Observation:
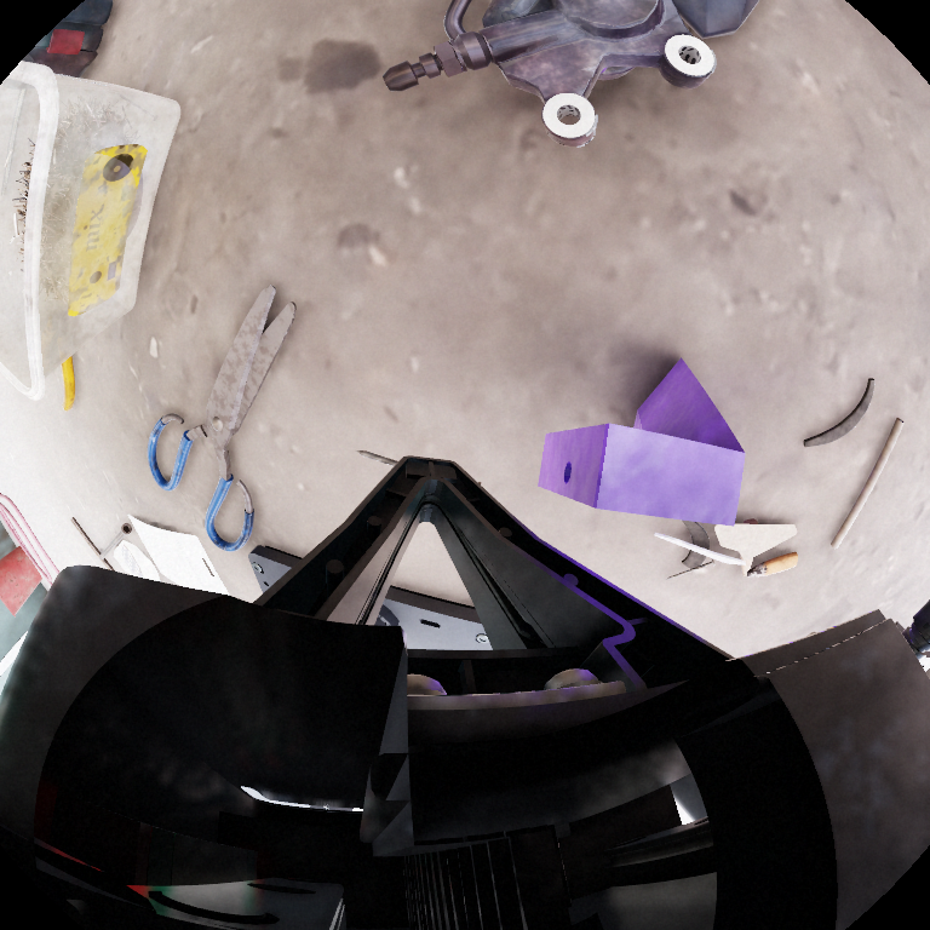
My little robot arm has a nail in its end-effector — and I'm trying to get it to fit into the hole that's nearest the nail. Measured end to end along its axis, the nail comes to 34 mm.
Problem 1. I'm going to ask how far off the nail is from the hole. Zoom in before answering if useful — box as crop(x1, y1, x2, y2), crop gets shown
crop(350, 380, 630, 660)
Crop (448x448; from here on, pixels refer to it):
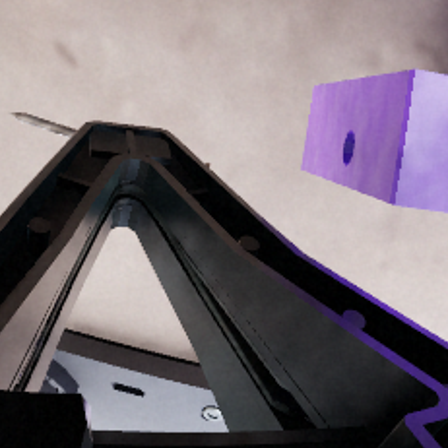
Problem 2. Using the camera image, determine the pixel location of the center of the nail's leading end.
[207, 176]
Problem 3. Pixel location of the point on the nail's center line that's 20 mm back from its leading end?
[86, 137]
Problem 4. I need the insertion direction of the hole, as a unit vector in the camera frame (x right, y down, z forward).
[0.99, 0.15, 0.05]
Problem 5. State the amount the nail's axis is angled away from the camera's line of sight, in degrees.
88.7
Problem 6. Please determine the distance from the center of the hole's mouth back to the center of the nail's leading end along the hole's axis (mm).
22.2
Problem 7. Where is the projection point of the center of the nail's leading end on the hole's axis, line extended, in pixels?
[214, 126]
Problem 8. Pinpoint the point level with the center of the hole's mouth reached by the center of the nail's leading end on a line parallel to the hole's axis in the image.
[341, 195]
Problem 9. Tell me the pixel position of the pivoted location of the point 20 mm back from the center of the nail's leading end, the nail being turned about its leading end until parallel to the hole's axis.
[81, 156]
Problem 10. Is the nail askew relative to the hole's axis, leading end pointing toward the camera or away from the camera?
toward
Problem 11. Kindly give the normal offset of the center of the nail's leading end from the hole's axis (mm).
7.8
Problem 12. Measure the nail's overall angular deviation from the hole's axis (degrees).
9.9
